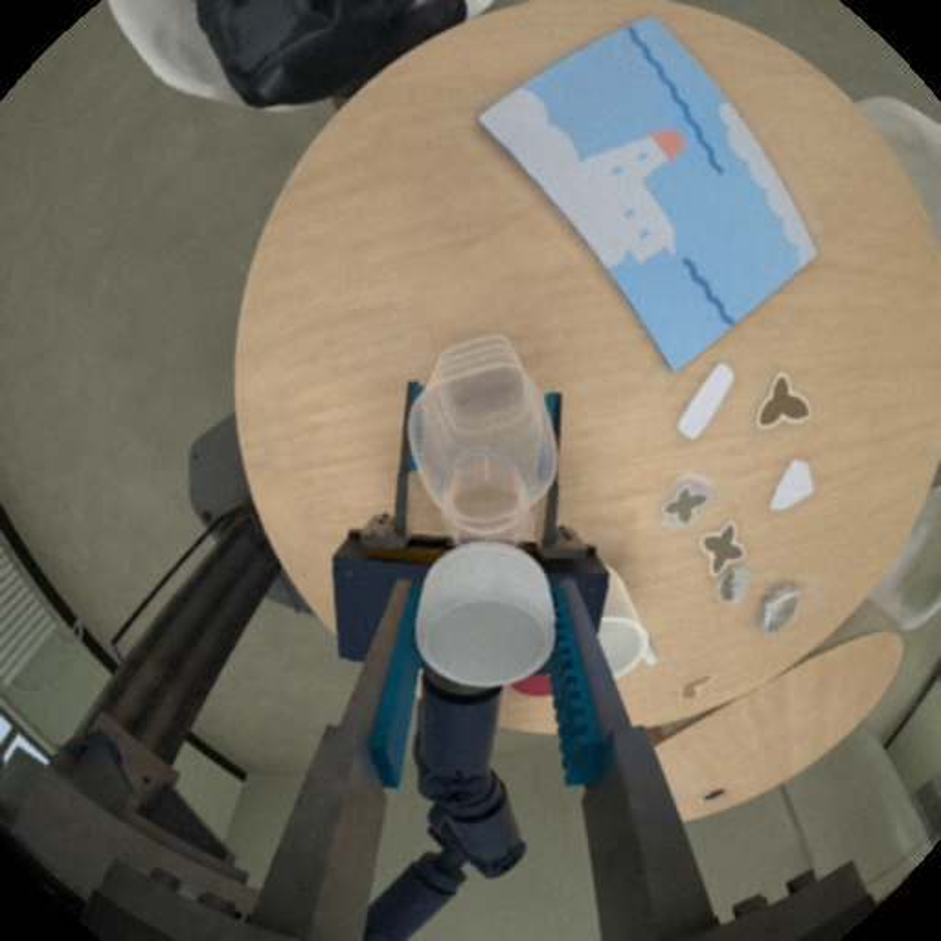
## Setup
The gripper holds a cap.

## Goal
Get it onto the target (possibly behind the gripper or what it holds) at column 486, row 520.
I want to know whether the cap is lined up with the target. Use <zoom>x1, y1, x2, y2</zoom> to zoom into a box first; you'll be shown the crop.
<zoom>310, 370, 640, 700</zoom>
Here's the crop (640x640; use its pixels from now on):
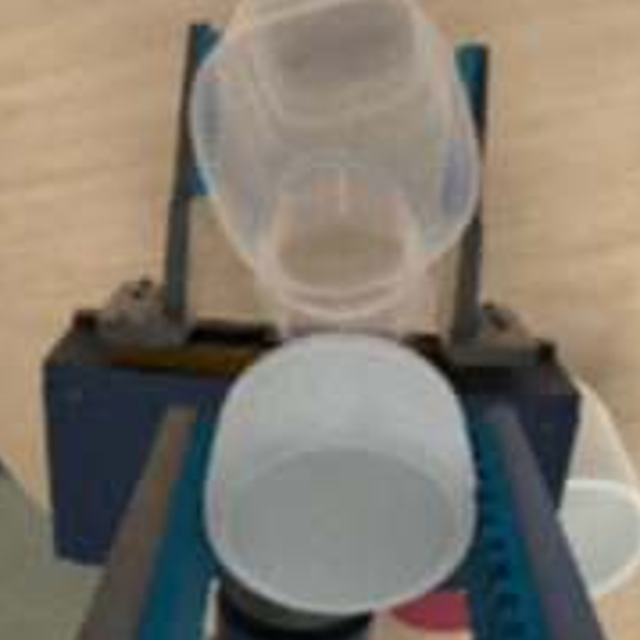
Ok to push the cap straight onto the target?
No. Swing the cap's tail end 5.3 degrees further from the camera, pivoting on its leading end. Move the cap 7 mm nearer to the camera. Then guide it straight on.
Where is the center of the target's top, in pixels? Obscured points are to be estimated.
(342, 291)
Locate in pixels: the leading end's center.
(341, 426)
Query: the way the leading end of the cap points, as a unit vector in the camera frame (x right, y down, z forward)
[0.03, -0.33, 0.94]
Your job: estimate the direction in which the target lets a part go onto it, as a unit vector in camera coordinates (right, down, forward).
[0.03, -0.42, 0.91]
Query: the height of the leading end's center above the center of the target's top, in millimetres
24 mm
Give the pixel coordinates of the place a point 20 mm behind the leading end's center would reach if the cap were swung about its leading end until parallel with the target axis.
(342, 535)
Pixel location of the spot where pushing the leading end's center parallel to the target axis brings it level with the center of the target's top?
(340, 330)
